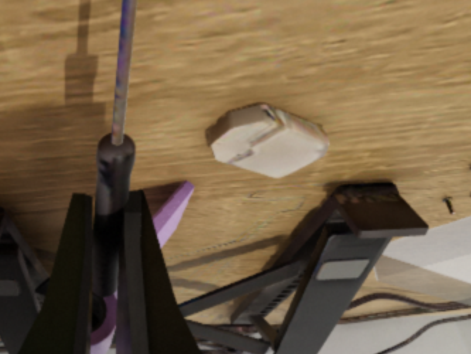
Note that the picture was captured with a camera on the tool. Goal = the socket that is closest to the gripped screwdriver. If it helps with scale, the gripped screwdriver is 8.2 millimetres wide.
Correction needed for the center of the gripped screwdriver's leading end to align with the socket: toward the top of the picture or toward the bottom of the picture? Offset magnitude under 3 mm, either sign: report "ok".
Down
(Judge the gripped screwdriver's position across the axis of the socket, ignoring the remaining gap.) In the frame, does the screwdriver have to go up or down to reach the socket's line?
It has to go down in the frame.
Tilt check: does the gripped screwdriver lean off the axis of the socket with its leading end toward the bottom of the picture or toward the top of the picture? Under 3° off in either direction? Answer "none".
Down
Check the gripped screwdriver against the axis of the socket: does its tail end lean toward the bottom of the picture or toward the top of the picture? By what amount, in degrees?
12.3° up
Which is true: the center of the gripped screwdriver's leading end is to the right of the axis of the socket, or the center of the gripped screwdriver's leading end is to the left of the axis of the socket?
Right
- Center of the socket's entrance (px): (83, 310)
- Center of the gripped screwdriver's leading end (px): (103, 285)
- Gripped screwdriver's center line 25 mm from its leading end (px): (108, 237)
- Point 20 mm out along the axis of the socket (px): (83, 293)
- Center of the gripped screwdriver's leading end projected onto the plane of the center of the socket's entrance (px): (102, 298)
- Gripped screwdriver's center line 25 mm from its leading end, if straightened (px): (107, 256)
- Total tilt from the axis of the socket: 12.3°
